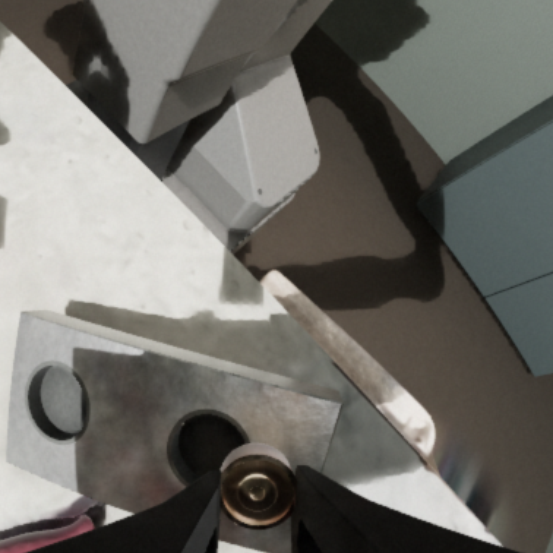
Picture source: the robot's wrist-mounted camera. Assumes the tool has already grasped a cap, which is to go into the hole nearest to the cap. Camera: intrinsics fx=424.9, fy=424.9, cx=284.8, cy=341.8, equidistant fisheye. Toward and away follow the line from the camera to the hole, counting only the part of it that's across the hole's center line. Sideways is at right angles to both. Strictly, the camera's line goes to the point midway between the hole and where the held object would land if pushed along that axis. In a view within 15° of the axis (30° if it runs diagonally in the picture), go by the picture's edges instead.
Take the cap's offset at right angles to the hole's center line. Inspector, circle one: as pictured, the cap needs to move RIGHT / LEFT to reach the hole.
Left
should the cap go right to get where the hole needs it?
no
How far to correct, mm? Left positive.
14.7 mm
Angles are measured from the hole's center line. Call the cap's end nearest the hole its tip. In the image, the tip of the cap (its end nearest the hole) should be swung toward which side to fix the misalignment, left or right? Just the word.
right
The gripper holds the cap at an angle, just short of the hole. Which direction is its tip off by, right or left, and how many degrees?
Left, 4 degrees
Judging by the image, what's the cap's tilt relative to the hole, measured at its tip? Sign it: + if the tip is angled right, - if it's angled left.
-4°
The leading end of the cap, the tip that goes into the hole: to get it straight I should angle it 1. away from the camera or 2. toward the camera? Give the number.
2
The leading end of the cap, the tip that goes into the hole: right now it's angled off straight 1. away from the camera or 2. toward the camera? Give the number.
1
